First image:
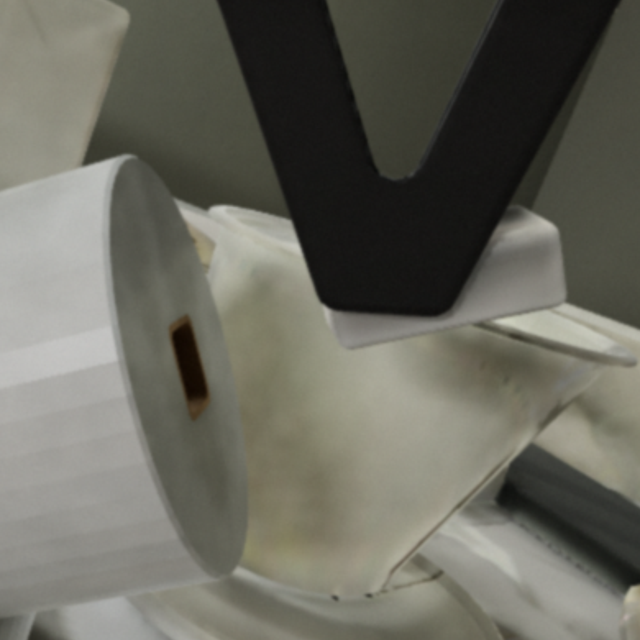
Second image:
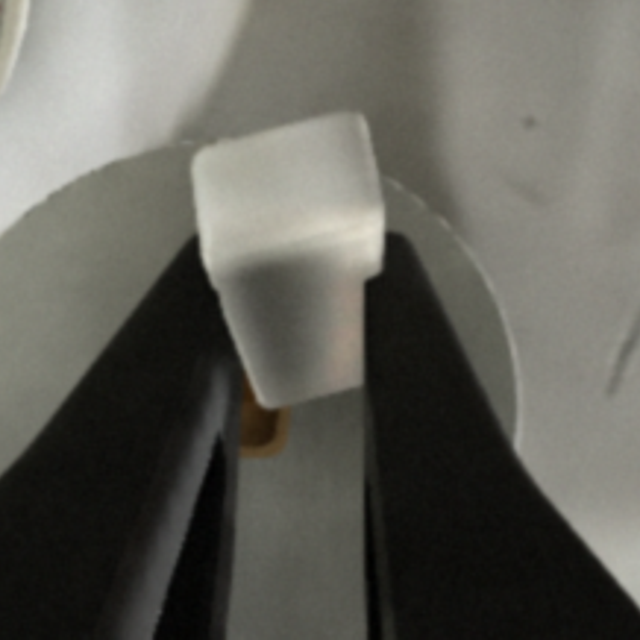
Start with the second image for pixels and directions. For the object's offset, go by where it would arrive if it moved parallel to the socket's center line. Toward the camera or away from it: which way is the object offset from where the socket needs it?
Toward

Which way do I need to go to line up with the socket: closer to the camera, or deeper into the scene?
Deeper into the scene.

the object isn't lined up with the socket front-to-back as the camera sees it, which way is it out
forward, toward the camera

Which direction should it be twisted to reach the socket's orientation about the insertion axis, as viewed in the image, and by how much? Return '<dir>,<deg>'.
clockwise,13

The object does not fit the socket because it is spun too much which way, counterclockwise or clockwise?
counterclockwise

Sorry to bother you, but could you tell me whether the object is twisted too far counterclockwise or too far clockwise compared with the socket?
Counterclockwise

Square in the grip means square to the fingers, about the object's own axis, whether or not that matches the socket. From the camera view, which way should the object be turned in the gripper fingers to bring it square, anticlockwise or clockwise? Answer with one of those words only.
clockwise

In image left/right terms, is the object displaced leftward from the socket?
No

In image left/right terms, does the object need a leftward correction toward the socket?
Yes
